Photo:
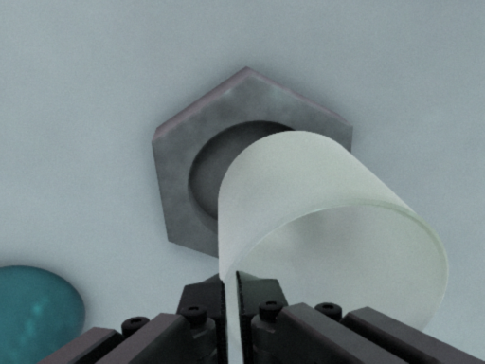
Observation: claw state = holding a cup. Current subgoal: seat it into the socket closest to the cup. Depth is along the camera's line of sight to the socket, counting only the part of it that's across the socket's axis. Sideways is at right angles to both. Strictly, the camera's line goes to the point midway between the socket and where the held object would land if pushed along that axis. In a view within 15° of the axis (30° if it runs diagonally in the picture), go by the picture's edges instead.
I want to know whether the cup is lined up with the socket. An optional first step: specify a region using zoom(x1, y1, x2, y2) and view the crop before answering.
zoom(150, 20, 430, 300)
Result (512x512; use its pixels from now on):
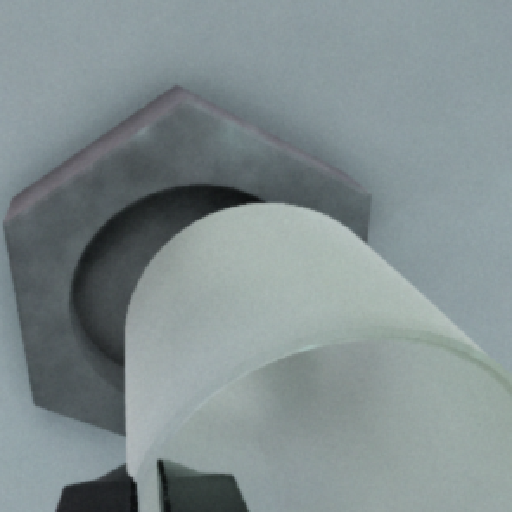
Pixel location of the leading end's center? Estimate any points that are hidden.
[254, 323]
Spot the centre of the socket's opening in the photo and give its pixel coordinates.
[194, 305]
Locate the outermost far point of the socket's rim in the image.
[232, 400]
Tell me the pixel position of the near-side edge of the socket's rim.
[150, 194]
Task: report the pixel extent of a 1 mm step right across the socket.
3.1
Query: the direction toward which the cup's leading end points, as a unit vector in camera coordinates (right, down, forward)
[-0.10, -0.44, 0.89]
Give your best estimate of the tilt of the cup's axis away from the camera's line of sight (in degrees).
31.0°
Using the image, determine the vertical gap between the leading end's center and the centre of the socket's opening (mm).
19 mm
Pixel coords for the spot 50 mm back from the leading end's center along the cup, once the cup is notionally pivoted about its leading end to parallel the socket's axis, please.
[302, 429]
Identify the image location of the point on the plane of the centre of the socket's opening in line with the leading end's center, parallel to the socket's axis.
[241, 295]
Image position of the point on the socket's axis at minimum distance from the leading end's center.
[203, 334]
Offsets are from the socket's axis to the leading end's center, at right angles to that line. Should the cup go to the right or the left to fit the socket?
It should go to the left.
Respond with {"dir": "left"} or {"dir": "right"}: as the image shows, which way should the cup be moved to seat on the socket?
{"dir": "left"}
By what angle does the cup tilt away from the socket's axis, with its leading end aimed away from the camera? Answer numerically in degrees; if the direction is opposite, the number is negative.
0.3
